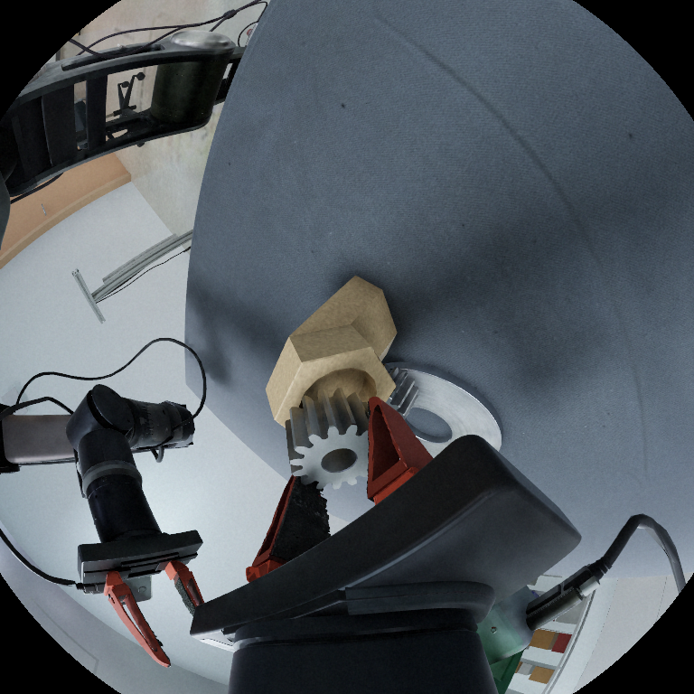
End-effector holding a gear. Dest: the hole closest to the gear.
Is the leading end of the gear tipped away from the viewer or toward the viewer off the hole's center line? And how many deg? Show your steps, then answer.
Leading end at (328,422)
20 mm back along its center line: (336,452)
If it were straight, that would be at (344,452)
The difference has a component of 3.2 px toward the viewer
At about 1.28 px/mm, that's 3.2 / 1.28 = 2.5 mm
Its back end leans asin(2.5 / 20) = 7° that way, so its leading end points away from the viewer
=> Away, 7°
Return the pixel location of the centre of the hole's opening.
(339,403)
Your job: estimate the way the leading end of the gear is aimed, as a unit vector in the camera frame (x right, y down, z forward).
[-0.23, -0.44, 0.87]
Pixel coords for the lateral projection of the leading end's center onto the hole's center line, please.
(346,415)
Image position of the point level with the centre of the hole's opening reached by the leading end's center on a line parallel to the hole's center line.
(322,410)
